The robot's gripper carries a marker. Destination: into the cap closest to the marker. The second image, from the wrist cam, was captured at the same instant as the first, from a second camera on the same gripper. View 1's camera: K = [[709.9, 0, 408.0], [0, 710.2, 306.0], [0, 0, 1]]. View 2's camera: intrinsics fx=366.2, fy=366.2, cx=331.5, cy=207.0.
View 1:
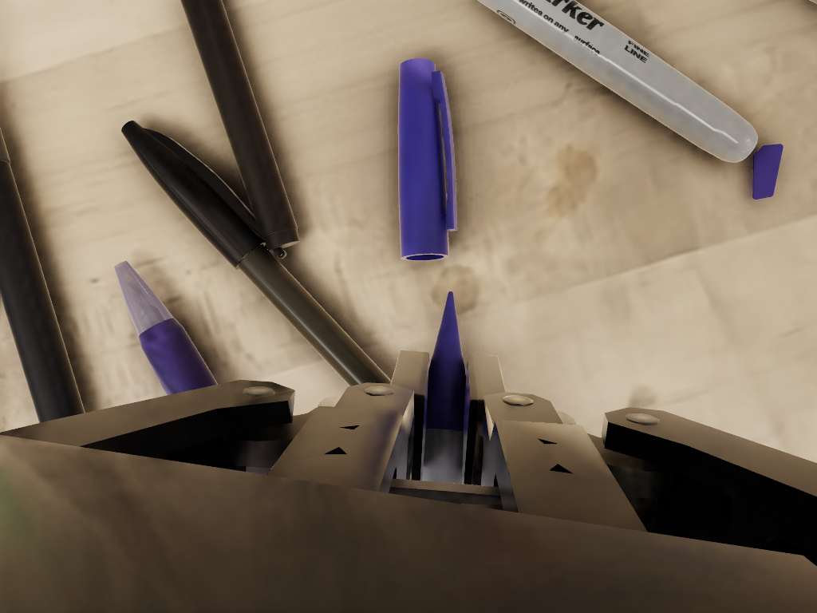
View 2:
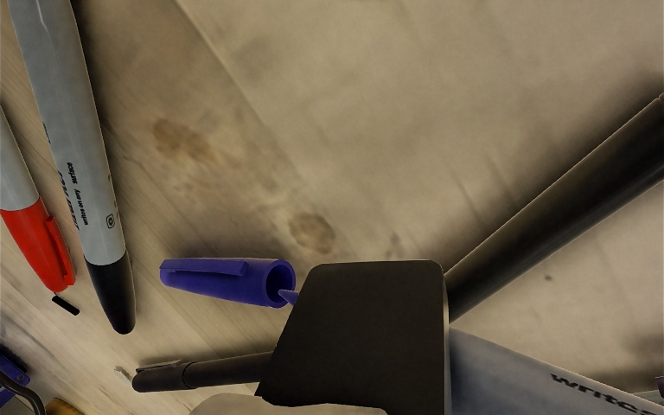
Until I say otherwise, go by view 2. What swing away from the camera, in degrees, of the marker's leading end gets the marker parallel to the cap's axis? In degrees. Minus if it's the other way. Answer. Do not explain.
-4

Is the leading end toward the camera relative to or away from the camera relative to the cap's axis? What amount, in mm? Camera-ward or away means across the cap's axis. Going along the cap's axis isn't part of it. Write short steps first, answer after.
View 2: leading end at (279, 291), cap at (279, 283)
View 1: leading end at (450, 291), cap at (424, 257)
Let g be the gap along the axis, d the offset away from view 2's camera, and s the offset downward in view 2
s ≈ 1.7 mm
In view 2 it looks 0.2 mm out along the axis: 0.72 g + 0.69 d - 0.01 s = 0.2
In view 1 it looks 8.1 mm out along the axis: 0.99 g + 0.1 d - 0.11 s = 8.1
Solving: g = 9.3 mm, d = -9.4 mm
=> Toward, 9.4 mm

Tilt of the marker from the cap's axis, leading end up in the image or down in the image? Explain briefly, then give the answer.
Leading end at (279, 291)
30 mm back along its center line: (401, 347)
If it were straight, that would be at (413, 307)
The difference has a component of 40.2 px down in the image
At about 6.59 px/mm, that's 40.2 / 6.59 = 6.1 mm
Its rear end leans asin(6.1 / 30) = 12° that way, so its leading end points up in the image
=> Up

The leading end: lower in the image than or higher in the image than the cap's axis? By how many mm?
Lower, 1.7 mm

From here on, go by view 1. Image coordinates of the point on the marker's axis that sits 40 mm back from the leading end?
(442, 469)

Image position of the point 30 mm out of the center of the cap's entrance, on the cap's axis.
(429, 381)

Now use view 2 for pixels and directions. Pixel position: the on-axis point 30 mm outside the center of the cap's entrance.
(389, 294)

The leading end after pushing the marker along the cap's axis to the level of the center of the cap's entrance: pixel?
(249, 287)

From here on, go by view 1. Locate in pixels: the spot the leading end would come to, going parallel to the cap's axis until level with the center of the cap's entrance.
(449, 251)
